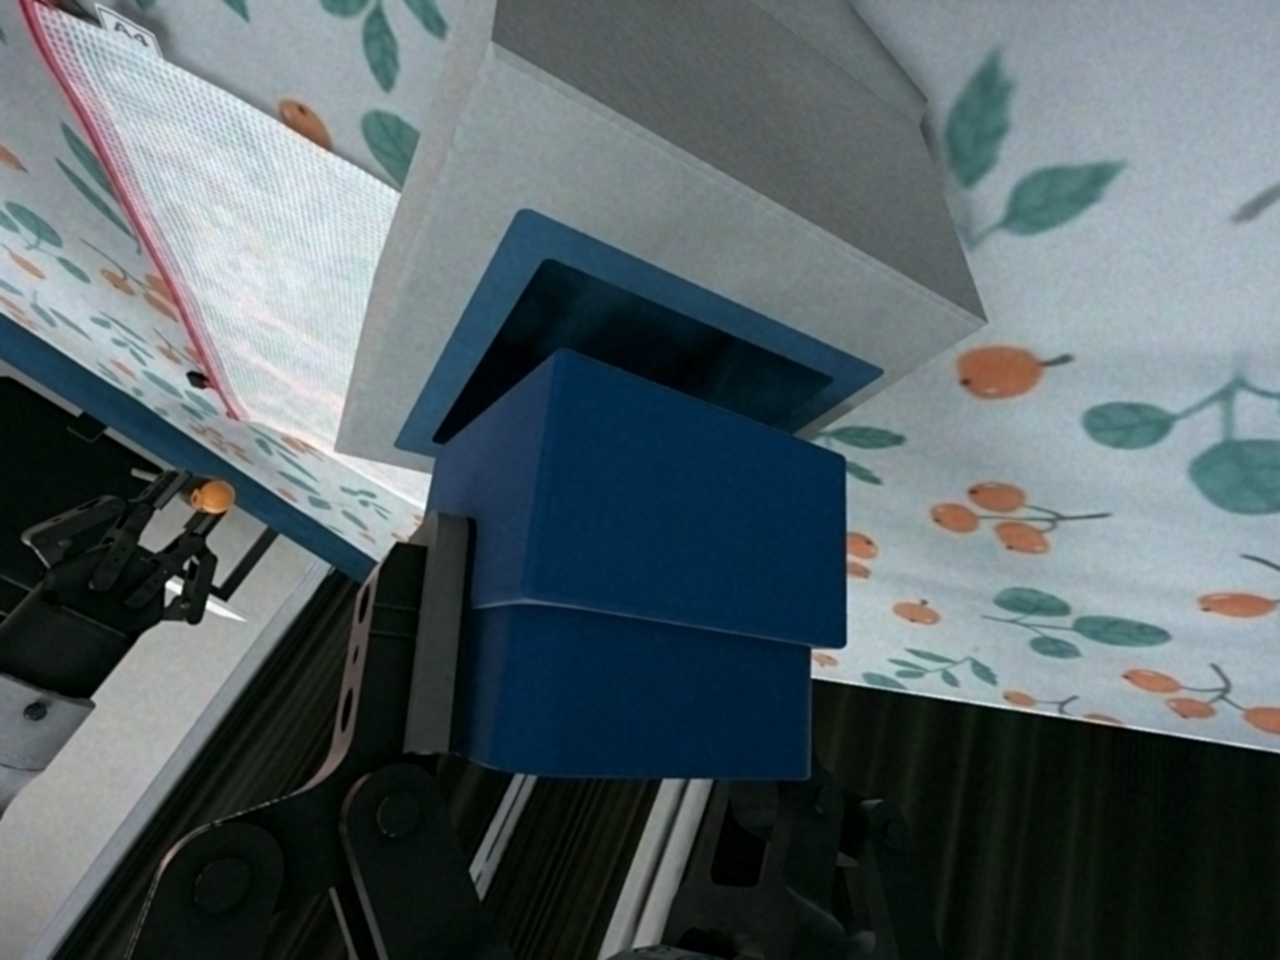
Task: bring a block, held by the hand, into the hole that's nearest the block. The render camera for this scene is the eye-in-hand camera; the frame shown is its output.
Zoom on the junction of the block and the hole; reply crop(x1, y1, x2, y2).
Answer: crop(290, 70, 1060, 840)
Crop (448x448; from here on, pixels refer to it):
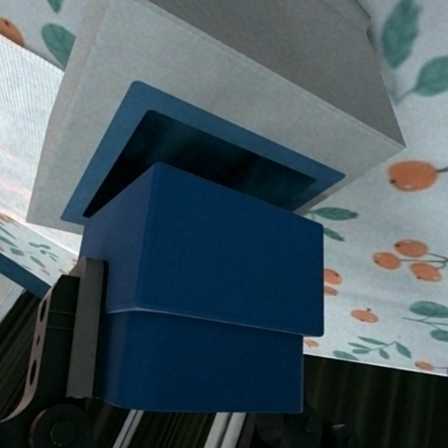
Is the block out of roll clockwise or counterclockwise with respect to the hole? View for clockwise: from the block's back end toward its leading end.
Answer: clockwise
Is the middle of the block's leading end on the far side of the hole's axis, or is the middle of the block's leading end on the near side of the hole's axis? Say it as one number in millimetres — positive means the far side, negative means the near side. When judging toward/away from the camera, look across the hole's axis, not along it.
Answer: 1
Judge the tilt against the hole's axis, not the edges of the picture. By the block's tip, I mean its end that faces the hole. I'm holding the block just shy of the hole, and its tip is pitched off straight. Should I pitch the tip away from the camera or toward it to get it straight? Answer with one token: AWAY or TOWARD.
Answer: AWAY
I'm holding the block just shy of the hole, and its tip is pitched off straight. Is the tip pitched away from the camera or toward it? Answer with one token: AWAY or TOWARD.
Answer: TOWARD
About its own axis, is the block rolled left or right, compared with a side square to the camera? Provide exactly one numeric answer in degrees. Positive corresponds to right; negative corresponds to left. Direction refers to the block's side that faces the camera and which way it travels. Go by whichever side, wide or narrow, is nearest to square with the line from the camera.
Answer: 30
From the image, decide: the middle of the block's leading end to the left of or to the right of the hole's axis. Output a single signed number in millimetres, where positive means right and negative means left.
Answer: 1
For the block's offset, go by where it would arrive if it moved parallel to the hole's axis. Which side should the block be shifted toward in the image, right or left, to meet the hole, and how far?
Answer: Left, 1 mm
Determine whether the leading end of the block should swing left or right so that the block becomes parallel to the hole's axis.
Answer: left
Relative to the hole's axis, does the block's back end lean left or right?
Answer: left
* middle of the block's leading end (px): (196, 221)
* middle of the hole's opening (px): (192, 199)
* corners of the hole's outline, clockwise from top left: (148, 108), (318, 179), (217, 250), (81, 216)
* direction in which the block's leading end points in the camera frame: [0.09, -0.95, 0.30]
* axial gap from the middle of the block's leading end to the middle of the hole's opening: 9 mm
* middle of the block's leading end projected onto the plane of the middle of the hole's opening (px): (196, 200)
